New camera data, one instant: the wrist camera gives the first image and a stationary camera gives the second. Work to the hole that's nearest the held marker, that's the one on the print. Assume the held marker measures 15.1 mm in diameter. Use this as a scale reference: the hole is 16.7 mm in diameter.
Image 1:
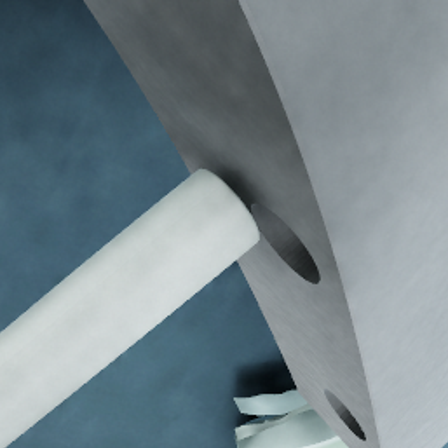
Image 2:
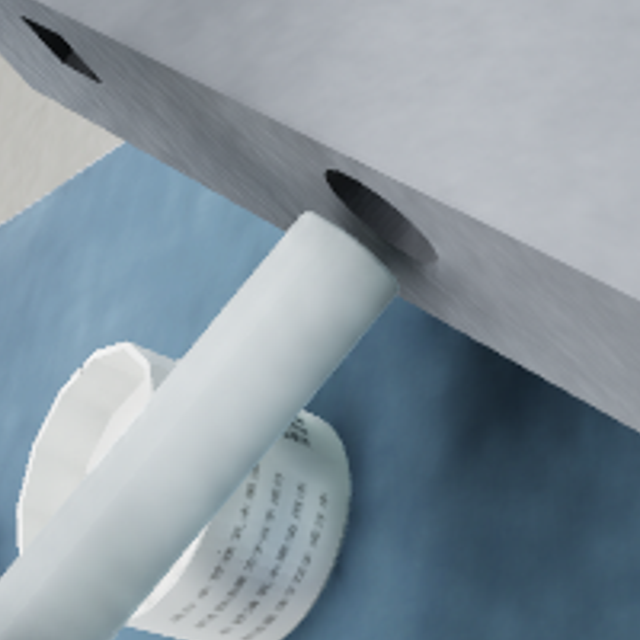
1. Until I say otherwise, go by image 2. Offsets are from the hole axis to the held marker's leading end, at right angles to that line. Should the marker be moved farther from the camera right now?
No
